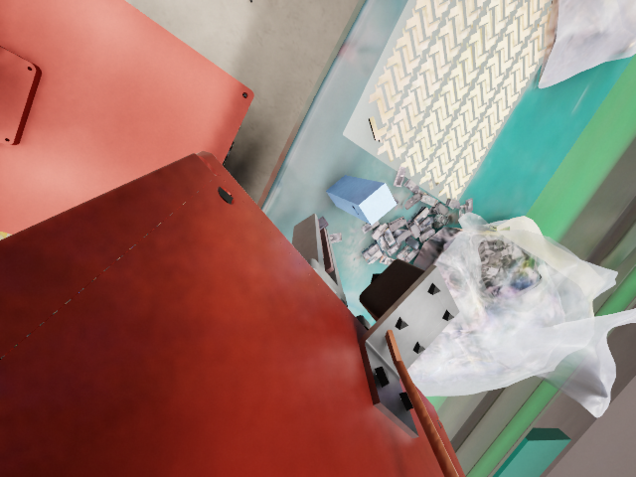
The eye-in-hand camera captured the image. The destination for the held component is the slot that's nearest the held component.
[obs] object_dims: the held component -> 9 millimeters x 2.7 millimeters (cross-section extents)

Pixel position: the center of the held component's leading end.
(326, 220)

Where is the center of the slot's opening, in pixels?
(355, 209)

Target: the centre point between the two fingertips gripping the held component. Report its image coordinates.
(311, 229)

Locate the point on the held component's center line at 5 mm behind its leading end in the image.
(321, 224)

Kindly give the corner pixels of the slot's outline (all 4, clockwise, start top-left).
(351, 204), (353, 205), (359, 215), (357, 214)

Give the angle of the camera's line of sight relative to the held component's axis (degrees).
85°

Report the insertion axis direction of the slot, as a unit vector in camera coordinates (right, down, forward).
[0.77, -0.64, 0.03]

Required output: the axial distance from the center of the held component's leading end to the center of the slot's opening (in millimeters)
23.9 mm

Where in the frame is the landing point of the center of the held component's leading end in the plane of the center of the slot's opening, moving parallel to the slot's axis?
(348, 201)

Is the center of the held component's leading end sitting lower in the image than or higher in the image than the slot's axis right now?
Higher

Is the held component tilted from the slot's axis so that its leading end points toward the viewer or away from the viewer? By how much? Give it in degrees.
Toward, 1°

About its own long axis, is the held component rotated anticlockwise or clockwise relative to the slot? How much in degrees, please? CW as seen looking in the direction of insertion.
Unclear from this view: somewhere between 51° clockwise and 9° clockwise. I'd look again from closer, or from another side.

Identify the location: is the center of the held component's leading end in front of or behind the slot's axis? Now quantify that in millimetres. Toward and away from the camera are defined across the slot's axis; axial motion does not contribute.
Unclear from this view: probably between 11.0 mm in front and 4.0 mm behind. A closer look or another angle would help.

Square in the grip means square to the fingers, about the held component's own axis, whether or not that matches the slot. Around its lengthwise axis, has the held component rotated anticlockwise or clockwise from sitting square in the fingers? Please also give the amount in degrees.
Unclear from this view: somewhere between 26° clockwise and 16° anticlockwise. A closer look or another angle would help.

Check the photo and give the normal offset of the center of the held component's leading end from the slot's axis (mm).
8.8 mm

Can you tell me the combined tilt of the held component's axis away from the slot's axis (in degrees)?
2°
